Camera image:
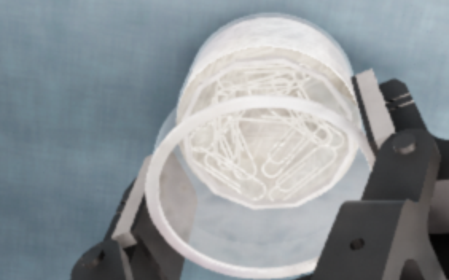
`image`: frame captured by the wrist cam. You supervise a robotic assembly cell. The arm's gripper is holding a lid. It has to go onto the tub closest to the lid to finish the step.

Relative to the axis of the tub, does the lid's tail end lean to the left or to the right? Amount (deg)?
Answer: Right, 4.2°

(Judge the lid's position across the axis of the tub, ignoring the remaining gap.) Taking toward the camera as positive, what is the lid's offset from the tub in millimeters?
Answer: 3.3 mm

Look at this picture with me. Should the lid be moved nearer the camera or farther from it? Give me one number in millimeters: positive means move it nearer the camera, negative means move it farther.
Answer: -3.3 mm

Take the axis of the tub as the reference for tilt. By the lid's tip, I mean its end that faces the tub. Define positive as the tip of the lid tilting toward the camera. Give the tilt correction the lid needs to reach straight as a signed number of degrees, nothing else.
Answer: -5.9

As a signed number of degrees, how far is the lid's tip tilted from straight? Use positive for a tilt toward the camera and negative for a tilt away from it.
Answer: +5.9°
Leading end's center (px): (265,164)
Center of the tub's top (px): (267,138)
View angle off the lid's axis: 41.4°
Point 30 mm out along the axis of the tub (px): (262,202)

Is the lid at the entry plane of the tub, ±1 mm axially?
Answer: No
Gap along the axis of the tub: 18.4 mm
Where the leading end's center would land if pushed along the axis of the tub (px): (268,129)
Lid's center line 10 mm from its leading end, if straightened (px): (263,188)
